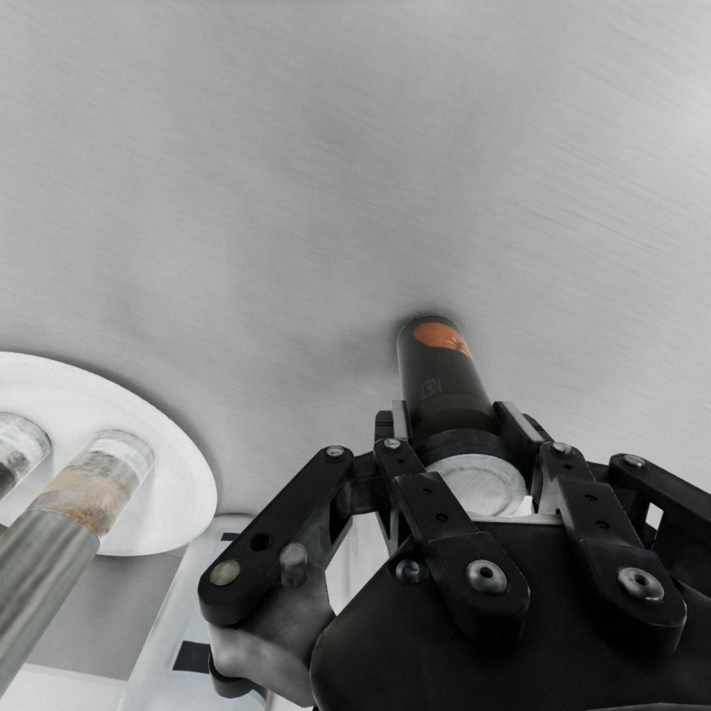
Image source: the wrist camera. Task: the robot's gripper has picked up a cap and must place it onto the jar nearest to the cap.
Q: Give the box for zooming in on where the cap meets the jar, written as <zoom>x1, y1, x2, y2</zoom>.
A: <zoom>350, 370, 550, 570</zoom>
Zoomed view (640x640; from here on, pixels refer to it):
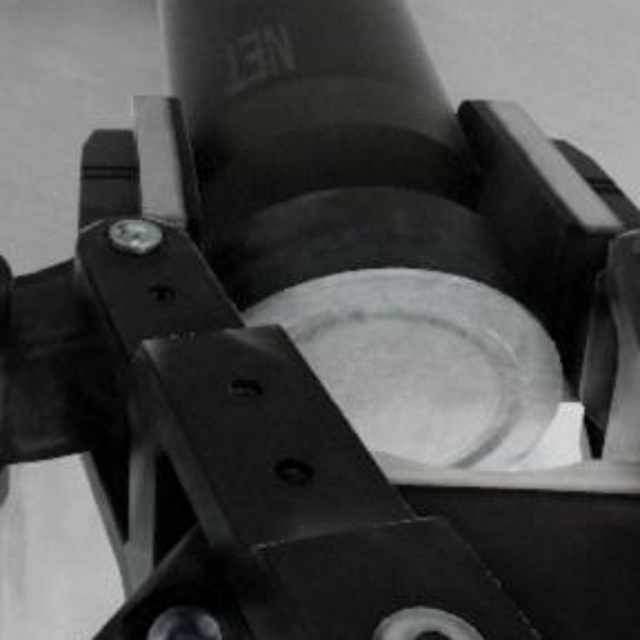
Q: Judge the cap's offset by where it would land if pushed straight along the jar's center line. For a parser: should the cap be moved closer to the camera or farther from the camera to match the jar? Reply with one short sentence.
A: It should be moved farther from the camera.
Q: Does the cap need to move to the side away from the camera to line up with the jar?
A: Yes
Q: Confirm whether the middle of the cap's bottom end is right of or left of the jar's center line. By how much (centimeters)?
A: left, 0.06 cm
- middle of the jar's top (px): [336, 240]
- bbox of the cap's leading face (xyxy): [180, 186, 523, 422]
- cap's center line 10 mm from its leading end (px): [367, 383]
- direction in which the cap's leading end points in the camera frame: [0.04, -0.52, 0.85]
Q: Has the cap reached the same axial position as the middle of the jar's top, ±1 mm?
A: no
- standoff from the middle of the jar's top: 1.48 cm
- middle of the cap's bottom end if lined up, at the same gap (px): [359, 331]
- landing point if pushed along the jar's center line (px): [327, 223]
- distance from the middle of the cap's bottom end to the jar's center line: 0.35 cm
